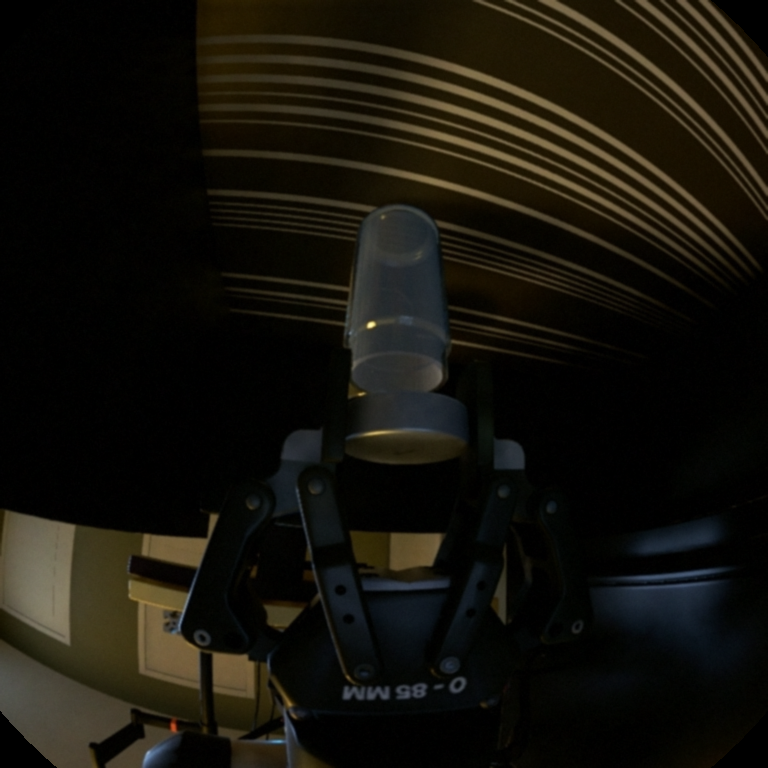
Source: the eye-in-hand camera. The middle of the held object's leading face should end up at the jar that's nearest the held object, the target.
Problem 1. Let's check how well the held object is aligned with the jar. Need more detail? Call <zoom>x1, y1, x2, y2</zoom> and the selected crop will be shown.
<zoom>320, 280, 540, 500</zoom>
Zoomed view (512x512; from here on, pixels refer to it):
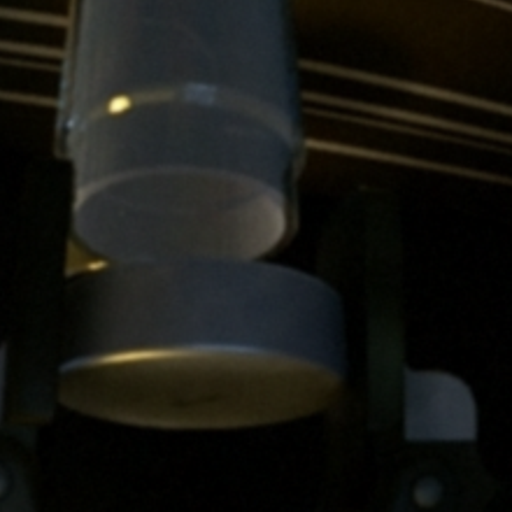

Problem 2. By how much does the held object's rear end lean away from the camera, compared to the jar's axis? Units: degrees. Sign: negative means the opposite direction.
1

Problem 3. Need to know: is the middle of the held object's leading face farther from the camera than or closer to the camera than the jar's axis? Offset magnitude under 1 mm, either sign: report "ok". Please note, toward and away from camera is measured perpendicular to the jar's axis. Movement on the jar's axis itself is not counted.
closer

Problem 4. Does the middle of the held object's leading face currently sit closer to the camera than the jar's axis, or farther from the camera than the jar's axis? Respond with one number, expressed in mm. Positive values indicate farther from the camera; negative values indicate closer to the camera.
-3
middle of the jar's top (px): [179, 169]
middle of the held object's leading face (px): [197, 315]
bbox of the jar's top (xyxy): [57, 96, 302, 225]
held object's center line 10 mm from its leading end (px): [197, 378]
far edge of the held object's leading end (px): [195, 357]
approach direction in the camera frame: [0.03, -0.90, 0.44]
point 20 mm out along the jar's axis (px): [178, 276]
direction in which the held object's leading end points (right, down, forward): [0.03, -0.91, 0.42]
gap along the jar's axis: 28 mm
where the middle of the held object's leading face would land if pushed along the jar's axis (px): [198, 158]
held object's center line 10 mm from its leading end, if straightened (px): [197, 378]
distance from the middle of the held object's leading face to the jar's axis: 5 mm
